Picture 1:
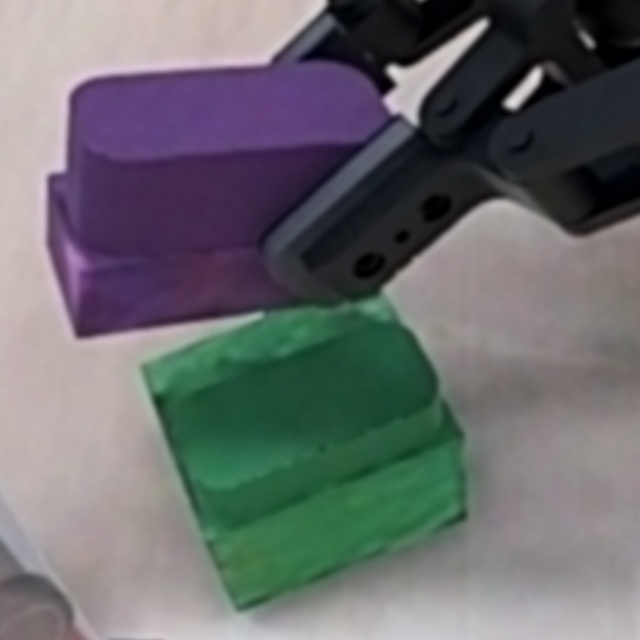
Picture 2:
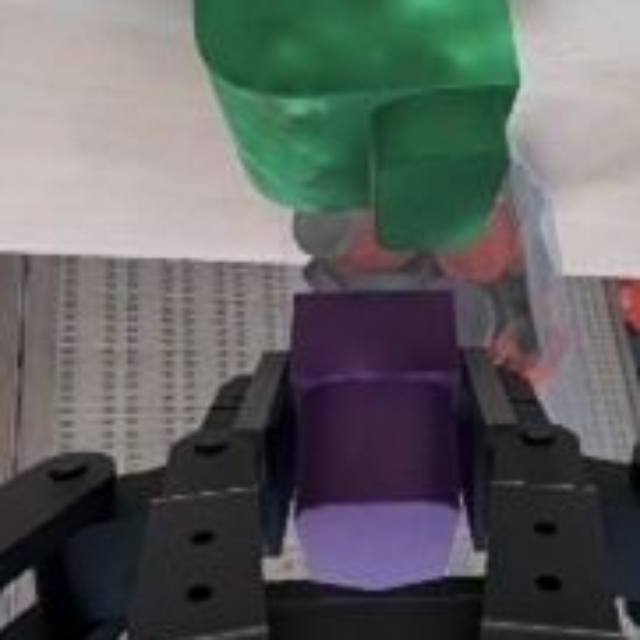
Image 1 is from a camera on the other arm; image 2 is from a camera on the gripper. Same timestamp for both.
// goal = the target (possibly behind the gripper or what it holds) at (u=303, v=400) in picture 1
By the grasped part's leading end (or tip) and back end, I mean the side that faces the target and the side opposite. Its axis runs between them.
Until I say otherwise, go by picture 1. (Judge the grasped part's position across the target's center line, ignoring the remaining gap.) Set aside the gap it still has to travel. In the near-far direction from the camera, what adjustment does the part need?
Move it nearer the camera.

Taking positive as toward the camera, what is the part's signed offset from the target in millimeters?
-15.1 mm

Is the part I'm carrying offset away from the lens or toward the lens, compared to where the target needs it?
It's offset away from the lens.

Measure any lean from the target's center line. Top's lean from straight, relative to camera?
7.0° away from the camera.

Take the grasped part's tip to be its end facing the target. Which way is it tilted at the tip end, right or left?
left

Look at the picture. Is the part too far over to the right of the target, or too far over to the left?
left
